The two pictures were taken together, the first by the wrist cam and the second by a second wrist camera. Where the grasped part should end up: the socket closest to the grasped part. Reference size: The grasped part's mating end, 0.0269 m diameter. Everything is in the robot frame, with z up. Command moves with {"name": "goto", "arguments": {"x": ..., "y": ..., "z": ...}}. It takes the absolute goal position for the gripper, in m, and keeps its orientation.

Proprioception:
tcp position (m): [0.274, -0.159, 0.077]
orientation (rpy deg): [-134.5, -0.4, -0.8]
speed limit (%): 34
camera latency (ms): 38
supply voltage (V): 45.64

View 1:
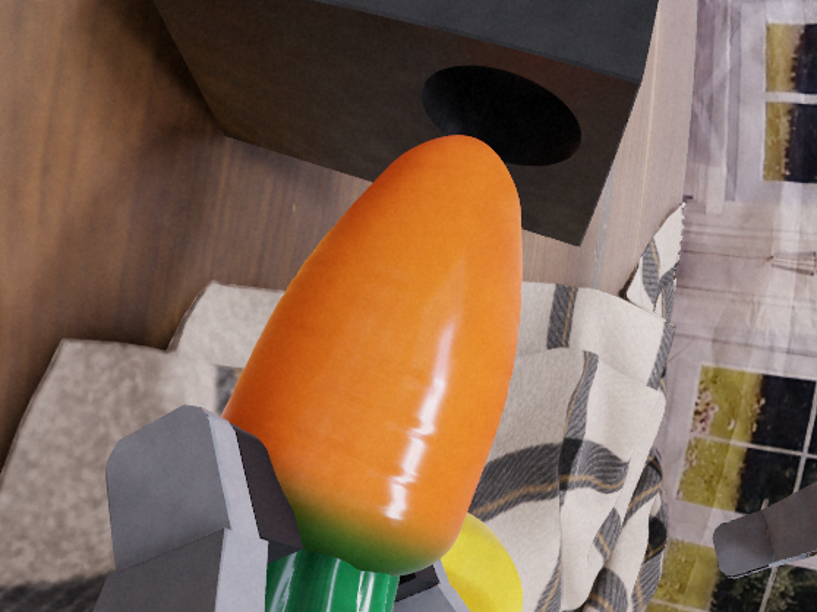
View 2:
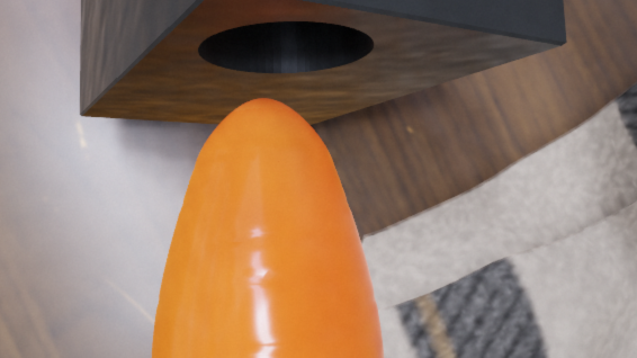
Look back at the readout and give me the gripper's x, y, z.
[0.274, -0.159, 0.077]
